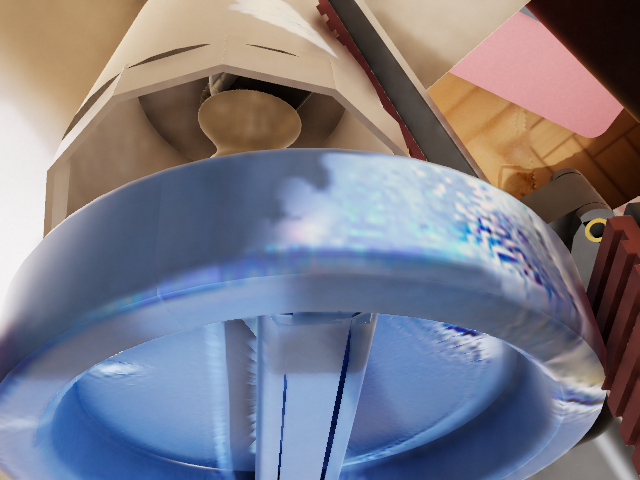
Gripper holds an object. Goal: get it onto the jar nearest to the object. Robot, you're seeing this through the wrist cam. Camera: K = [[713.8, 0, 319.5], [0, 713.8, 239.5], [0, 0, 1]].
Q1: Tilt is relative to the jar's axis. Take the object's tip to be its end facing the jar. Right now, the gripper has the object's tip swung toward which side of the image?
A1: Left
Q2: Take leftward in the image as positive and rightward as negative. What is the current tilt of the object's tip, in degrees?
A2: 2°
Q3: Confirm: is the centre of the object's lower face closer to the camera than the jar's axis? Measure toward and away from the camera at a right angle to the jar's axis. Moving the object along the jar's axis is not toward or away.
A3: yes
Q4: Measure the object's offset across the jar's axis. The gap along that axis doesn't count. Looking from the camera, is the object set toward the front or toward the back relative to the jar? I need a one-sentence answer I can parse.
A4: It is set toward the front.
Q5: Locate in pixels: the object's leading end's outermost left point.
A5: (13, 353)
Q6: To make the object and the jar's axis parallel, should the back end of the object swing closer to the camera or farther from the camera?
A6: closer
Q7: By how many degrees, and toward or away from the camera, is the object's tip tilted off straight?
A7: 17 degrees, toward the camera.
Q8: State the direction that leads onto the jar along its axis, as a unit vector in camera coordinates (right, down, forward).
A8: [-0.06, -0.57, 0.82]
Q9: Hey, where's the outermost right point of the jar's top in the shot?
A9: (426, 249)
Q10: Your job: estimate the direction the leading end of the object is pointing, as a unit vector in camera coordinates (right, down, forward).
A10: [-0.08, -0.78, 0.62]
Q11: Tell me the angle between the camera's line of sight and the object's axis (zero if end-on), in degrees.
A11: 60
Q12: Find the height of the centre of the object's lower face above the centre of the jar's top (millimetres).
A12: 34.4
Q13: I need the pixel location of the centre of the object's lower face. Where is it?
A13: (298, 342)
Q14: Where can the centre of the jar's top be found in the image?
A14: (237, 249)
